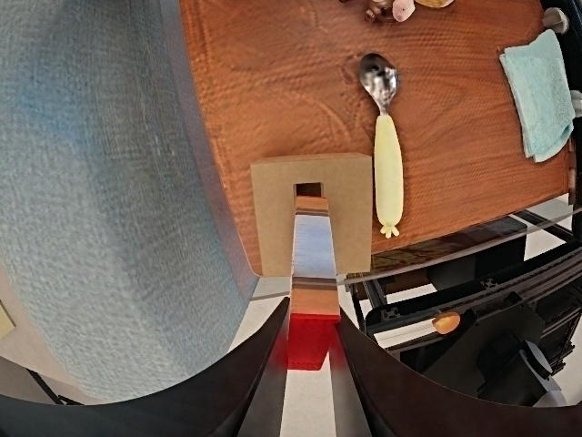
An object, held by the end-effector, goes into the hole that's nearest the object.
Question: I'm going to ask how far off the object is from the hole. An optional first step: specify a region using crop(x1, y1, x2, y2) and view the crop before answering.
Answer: crop(190, 140, 450, 400)
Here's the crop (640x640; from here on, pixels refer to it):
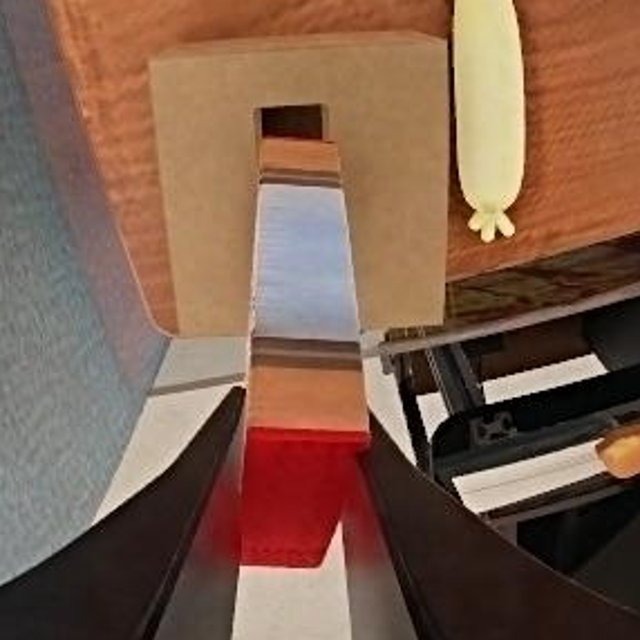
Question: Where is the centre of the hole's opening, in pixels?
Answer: (296,203)
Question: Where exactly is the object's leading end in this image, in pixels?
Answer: (290,222)
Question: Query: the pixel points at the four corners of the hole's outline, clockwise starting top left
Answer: (252,107), (328,103), (335,289), (266,293)
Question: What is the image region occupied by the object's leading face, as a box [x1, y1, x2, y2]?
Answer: [250, 134, 337, 295]
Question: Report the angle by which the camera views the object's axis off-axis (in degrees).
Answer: 39
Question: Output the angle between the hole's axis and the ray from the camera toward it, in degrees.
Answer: 18
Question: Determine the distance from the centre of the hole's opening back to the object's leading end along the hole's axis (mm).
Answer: 9.9
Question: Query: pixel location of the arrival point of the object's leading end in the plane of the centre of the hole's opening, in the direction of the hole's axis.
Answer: (289,209)
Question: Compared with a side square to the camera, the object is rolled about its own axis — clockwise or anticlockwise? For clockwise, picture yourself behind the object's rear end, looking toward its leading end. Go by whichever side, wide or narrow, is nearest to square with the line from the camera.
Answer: Clockwise
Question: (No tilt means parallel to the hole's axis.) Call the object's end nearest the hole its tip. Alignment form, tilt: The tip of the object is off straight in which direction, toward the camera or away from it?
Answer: The tip is off straight by 19° toward the camera.
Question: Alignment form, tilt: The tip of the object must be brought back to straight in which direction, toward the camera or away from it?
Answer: The tip must be brought back 19° away from the camera.
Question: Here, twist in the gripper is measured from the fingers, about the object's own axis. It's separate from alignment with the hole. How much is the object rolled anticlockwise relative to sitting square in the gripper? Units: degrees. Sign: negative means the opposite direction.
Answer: -6
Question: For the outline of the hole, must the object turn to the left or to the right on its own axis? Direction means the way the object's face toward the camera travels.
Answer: Left
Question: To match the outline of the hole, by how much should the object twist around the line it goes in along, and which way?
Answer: Anticlockwise, 8°.
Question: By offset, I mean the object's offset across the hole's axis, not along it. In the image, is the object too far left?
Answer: Yes
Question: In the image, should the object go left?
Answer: No
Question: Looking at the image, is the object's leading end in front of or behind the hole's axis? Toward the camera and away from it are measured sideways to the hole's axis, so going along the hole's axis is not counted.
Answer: Behind
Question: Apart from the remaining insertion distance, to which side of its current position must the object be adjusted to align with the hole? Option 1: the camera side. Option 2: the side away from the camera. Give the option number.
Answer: 1
